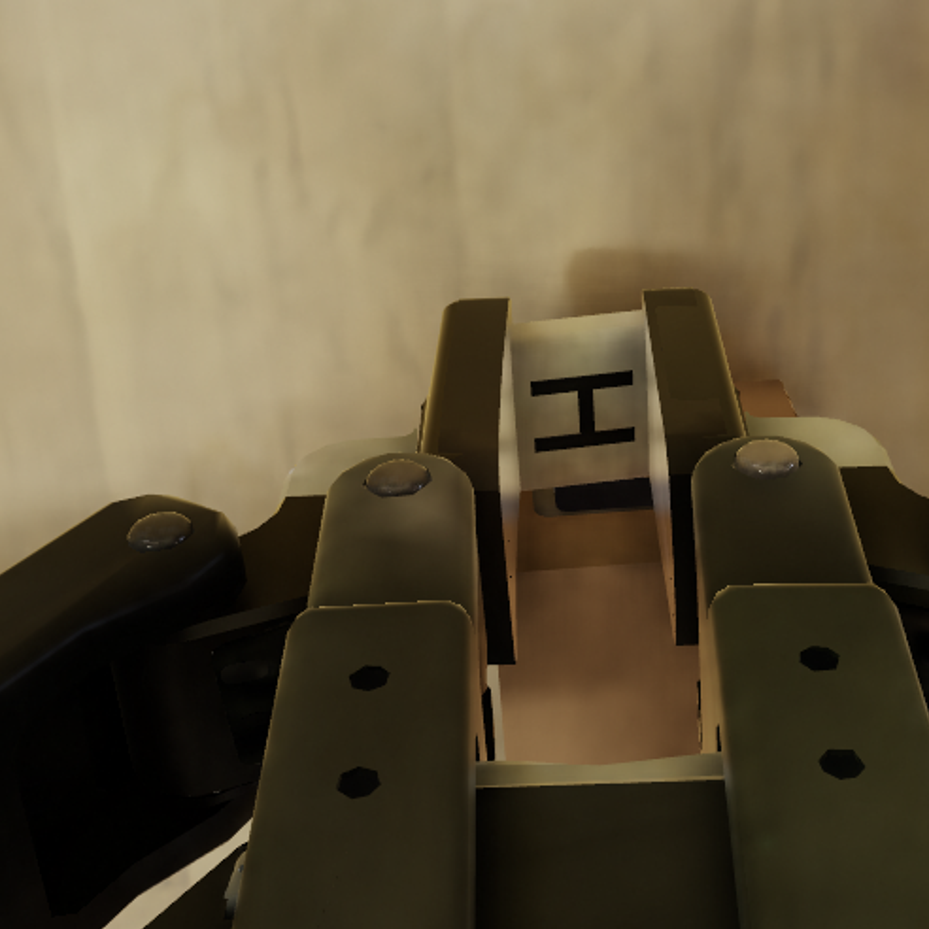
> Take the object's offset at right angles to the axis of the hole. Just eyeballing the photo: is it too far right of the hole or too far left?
It's too far left.
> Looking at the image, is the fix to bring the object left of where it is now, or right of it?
The fix is to bring it right.
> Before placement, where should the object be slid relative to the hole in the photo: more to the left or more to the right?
It should be slid more to the right.
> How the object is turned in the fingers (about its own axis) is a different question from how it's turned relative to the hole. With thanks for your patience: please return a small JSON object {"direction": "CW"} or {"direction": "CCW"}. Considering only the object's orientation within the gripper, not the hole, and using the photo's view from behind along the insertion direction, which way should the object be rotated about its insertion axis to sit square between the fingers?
{"direction": "CW"}
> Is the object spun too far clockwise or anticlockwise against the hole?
anticlockwise
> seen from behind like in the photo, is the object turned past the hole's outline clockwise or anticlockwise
anticlockwise
